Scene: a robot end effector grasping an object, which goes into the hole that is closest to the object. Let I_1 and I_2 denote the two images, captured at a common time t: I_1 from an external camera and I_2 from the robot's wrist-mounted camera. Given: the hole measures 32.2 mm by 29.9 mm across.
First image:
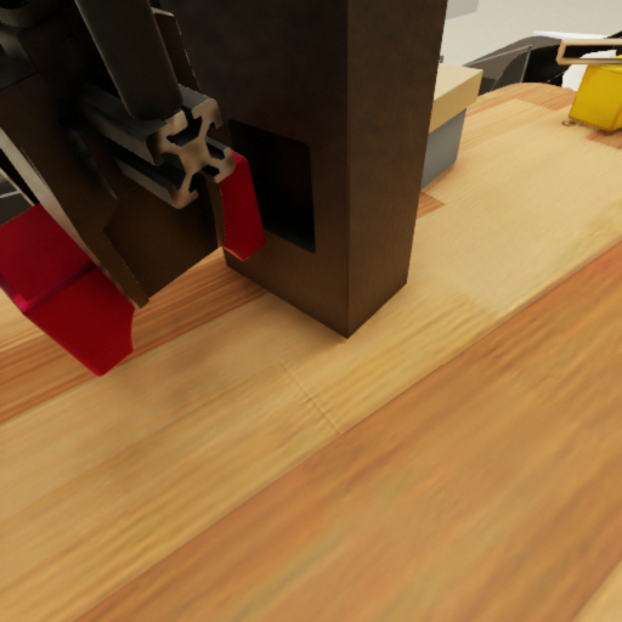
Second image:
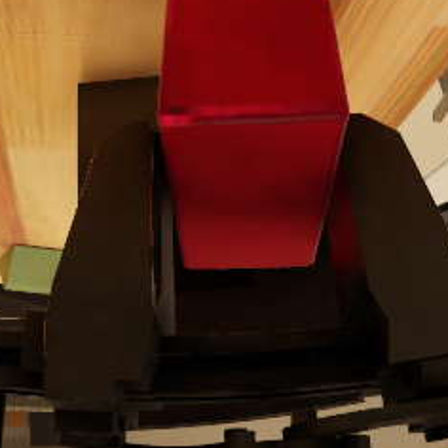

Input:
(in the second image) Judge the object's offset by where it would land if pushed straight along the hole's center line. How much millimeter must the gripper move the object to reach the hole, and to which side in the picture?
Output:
14.7 mm to the left
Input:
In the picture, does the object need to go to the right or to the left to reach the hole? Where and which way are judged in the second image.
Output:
It needs to go to the left.
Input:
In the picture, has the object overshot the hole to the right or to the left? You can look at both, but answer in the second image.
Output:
It has overshot to the right.
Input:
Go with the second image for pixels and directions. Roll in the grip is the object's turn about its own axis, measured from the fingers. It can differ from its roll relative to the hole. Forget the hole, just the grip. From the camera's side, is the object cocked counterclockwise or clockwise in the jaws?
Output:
clockwise
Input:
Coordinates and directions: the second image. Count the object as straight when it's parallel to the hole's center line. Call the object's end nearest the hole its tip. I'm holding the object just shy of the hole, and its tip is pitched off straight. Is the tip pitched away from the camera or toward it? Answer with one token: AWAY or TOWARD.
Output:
TOWARD
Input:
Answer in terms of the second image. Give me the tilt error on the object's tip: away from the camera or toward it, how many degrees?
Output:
Toward the camera, 8.3°
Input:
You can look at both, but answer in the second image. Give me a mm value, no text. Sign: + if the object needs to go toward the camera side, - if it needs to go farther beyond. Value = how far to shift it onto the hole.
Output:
1.2
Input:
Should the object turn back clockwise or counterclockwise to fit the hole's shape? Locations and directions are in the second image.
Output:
counterclockwise
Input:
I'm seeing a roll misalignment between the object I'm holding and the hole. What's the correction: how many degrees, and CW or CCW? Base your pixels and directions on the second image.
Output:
6.1° CCW
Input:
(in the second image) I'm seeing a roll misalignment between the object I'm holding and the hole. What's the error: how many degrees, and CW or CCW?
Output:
6.1° CW
